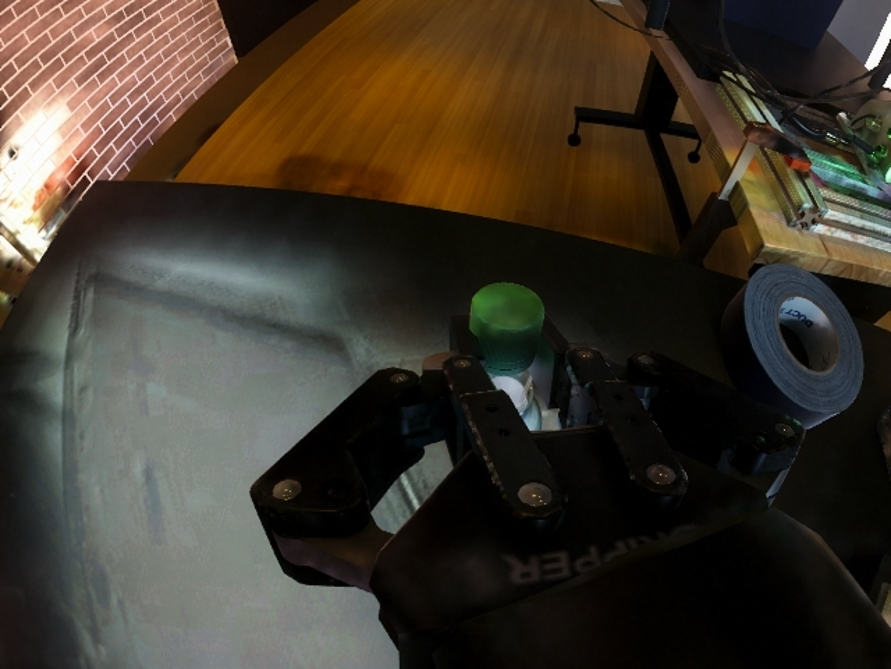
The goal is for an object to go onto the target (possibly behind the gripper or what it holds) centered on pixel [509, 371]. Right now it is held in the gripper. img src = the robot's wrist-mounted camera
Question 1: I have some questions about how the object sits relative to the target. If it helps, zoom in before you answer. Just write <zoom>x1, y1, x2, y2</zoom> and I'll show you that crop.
<zoom>430, 240, 600, 410</zoom>
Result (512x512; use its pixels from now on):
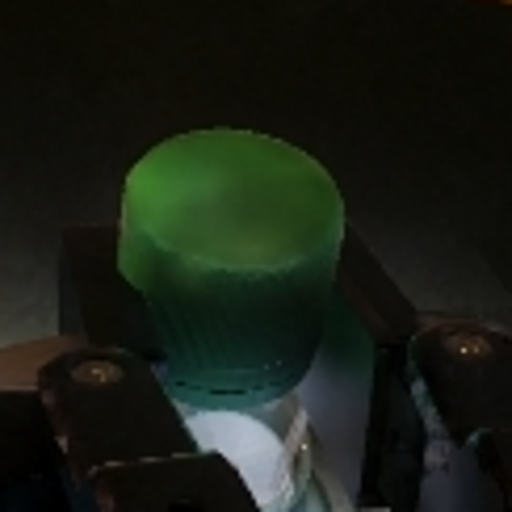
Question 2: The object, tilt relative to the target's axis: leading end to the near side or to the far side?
Near side
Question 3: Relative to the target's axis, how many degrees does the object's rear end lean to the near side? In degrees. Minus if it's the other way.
-17
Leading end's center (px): [216, 333]
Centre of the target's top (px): [238, 398]
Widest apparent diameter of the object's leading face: 202 px
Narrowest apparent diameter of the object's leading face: 148 px
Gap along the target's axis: 0.019 m
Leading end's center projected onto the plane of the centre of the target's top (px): [206, 395]
